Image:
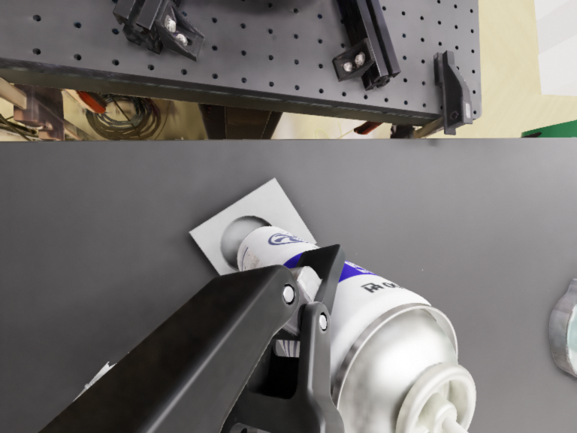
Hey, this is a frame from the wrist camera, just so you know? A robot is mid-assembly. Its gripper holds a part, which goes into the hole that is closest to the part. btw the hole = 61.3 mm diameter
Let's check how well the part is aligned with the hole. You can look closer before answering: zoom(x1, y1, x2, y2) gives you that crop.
zoom(130, 113, 450, 433)
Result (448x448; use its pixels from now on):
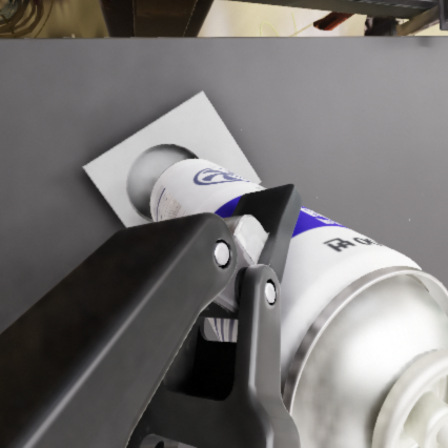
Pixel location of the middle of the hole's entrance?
(168, 184)
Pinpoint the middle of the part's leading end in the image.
(190, 198)
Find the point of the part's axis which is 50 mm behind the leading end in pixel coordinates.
(215, 221)
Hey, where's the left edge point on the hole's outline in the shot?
(125, 185)
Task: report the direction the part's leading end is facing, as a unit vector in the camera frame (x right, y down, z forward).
[-0.38, -0.12, 0.92]
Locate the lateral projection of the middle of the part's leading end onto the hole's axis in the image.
(169, 186)
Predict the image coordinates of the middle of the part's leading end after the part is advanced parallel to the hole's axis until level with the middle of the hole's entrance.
(187, 195)
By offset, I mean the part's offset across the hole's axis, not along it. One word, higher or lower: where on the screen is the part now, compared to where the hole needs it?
lower
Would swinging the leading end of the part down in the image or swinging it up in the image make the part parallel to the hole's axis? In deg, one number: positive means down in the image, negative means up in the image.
8
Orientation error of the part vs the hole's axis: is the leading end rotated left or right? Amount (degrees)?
left, 8°
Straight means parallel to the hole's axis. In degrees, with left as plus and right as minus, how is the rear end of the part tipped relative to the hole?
-8°
